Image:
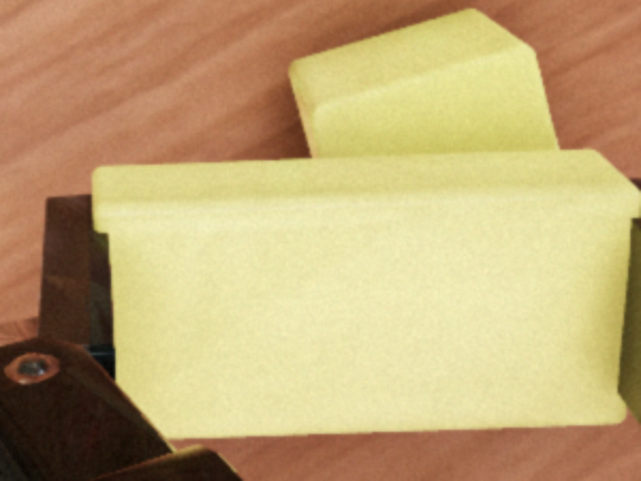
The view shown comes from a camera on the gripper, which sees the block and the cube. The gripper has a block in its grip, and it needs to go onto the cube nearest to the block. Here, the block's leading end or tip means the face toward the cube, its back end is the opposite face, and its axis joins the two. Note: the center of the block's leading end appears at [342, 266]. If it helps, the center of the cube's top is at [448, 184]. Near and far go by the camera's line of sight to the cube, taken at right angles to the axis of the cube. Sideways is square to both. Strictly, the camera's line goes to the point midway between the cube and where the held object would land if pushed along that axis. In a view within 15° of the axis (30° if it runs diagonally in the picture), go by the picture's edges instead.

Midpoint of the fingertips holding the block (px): [338, 241]
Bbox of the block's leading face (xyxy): [91, 145, 597, 381]
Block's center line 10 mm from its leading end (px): [358, 302]
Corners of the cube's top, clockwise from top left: [301, 108], [534, 39], [594, 259], [366, 322]
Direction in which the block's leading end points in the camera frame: [-0.02, -0.25, 0.97]
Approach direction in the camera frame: [0.05, -0.18, 0.98]

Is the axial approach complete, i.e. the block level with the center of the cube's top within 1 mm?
No
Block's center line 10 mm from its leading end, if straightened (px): [353, 295]
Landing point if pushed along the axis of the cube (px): [336, 248]

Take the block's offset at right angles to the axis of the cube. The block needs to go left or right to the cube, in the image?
Right

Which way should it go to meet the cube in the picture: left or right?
Right

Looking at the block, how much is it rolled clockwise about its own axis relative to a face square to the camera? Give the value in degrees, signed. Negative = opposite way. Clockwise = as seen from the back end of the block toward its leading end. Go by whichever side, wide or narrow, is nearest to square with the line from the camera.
22

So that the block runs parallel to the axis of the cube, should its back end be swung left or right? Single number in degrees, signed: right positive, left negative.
-1

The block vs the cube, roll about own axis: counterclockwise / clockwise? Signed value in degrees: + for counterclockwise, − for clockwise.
-16

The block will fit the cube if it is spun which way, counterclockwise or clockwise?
counterclockwise

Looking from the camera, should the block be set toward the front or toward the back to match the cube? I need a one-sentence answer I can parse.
It should be set toward the front.

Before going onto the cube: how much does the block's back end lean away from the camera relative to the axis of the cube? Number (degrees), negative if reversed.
5

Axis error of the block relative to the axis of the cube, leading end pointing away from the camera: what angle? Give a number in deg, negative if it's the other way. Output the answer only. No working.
-5
